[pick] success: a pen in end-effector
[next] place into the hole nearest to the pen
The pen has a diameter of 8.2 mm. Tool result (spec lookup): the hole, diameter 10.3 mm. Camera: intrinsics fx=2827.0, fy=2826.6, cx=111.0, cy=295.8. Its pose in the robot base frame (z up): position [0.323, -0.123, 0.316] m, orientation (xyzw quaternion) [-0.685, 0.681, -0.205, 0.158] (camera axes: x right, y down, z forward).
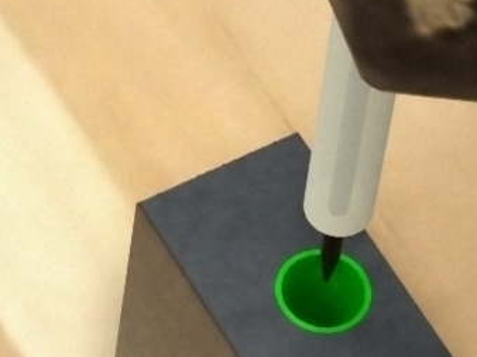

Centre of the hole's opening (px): (323, 290)
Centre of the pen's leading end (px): (326, 279)
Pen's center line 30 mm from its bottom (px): (349, 139)
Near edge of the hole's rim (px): (314, 326)
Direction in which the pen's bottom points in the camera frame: [-0.02, 0.52, 0.85]
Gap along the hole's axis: 2 mm
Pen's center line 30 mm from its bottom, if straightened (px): (361, 145)
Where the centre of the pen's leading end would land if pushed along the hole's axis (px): (324, 288)
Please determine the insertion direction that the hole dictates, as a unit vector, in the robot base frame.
[0.00, 0.00, -1.00]
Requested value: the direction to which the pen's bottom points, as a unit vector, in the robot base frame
[-0.03, -0.04, -1.00]
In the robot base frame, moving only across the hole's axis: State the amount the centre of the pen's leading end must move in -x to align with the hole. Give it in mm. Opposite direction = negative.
0
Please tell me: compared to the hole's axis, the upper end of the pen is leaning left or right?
Left
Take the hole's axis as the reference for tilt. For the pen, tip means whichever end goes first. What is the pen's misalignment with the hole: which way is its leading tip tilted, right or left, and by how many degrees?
Right, 2.8 degrees
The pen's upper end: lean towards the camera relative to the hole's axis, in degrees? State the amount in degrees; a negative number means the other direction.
-0.7
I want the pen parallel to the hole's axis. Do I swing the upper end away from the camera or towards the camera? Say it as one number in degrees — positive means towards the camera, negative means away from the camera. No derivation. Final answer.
0.7
